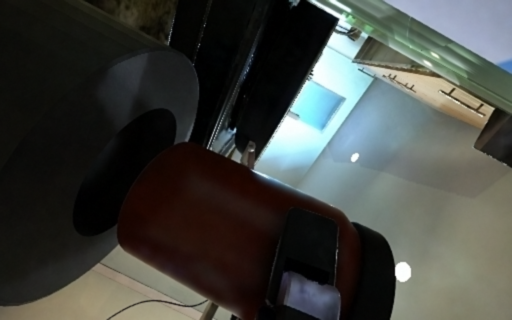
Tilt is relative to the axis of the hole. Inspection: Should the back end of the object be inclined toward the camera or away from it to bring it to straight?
The back end should be inclined 11° away from the camera.
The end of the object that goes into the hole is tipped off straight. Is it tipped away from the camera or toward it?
away
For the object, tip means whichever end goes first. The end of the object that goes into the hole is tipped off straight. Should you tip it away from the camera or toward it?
toward
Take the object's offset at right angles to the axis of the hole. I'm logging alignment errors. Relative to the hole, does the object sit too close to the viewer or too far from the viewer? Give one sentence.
It sits too far from the viewer.
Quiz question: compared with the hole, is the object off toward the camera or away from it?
Away from it
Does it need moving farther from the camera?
No.
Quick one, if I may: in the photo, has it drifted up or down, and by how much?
Down, 4.2 mm
